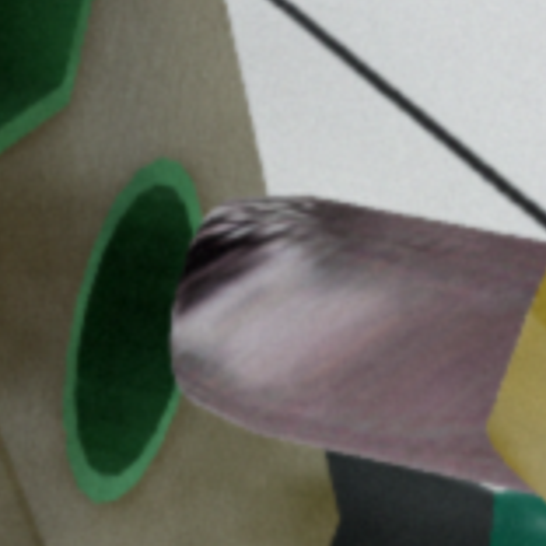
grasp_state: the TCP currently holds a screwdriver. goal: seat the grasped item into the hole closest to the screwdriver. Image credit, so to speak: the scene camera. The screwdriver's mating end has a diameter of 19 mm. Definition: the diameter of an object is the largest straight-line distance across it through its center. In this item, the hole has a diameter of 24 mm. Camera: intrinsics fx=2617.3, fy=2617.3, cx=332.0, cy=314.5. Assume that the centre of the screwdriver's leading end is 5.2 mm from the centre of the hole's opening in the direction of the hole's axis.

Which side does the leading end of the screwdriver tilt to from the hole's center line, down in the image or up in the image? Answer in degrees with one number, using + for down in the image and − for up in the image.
0
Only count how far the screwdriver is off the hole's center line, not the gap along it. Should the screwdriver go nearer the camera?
No
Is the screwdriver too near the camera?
Yes
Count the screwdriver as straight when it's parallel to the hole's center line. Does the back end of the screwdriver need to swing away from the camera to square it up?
No
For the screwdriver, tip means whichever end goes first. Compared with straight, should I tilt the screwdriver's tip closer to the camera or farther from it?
Farther from the camera.
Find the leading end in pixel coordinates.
(191, 295)
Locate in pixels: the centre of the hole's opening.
(137, 331)
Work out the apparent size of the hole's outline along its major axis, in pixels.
296 px
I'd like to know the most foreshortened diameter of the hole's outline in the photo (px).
105 px
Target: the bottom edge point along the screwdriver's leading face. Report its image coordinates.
(171, 393)
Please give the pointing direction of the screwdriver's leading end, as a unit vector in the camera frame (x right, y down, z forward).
[-0.95, -0.19, 0.25]
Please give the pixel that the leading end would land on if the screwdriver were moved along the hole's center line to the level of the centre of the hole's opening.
(130, 283)
